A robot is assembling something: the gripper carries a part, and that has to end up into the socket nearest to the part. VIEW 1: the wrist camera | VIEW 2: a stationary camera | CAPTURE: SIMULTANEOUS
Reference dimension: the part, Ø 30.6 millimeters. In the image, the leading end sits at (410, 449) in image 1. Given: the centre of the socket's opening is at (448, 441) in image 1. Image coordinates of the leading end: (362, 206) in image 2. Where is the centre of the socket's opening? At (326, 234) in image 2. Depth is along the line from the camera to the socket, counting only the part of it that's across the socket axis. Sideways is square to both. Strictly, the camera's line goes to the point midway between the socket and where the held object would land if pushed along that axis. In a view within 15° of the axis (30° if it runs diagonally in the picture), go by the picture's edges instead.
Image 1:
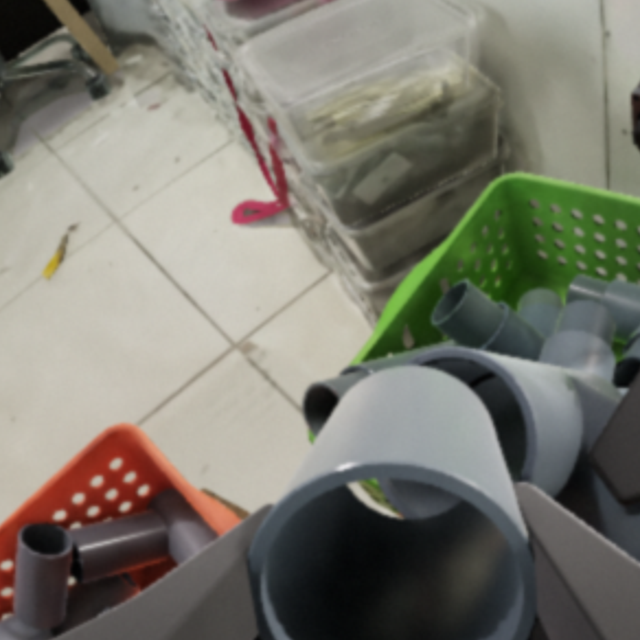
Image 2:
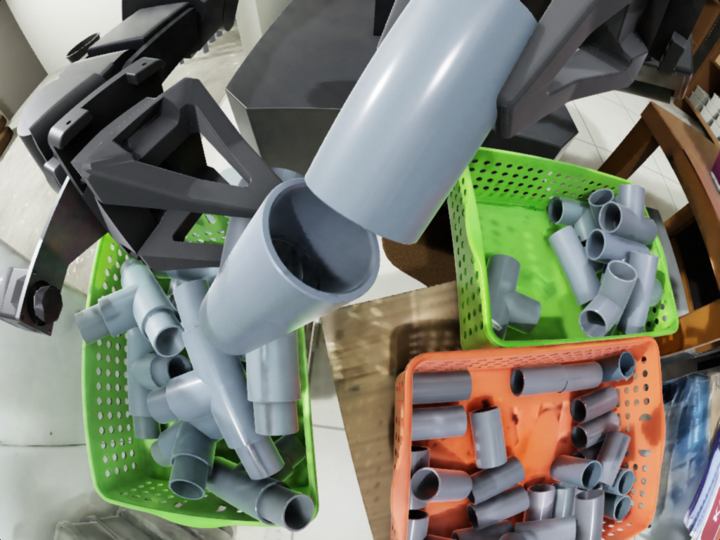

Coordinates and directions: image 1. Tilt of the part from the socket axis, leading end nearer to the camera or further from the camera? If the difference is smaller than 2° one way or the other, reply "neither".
further
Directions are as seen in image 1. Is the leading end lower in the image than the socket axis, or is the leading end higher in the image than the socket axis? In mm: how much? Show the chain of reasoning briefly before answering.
Leading end at (410, 449), socket at (448, 441)
Gap along the axis ≈ 14.9 mm
Pushed straight in, it lands at (447, 446)
Its miss has a component of 4.2 px toward the bottom of the picture
Scale that way ≈ 5.03 px/mm
Offset = 4.2 / 5.03 = 0.8 mm
Answer: lower, 0.8 mm
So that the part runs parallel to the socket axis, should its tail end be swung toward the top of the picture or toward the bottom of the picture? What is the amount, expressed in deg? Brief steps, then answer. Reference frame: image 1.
Leading end at (410, 449)
50 mm back along its center line: (394, 574)
If it were straight, that would be at (207, 462)
The difference has a component of 117.6 px toward the bottom of the picture
At about 8.62 px/mm, that's 117.6 / 8.62 = 13.6 mm
Its tail end leans asin(13.6 / 50) = 16° that way, so its leading end points toward the top of the picture
Answer: up, 16°
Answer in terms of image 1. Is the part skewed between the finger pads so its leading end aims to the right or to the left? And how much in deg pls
right, 1°
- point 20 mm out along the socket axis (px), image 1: (397, 445)
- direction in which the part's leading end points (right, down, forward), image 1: [0.06, -0.09, 0.99]
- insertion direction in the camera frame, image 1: [0.50, 0.13, 0.85]
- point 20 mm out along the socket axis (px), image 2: (373, 194)
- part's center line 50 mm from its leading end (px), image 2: (471, 32)
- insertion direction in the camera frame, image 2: [-0.60, 0.37, 0.71]
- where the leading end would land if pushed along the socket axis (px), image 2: (329, 234)
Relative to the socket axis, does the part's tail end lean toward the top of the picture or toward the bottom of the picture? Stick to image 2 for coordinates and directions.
up
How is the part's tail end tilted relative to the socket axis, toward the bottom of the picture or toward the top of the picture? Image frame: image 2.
up
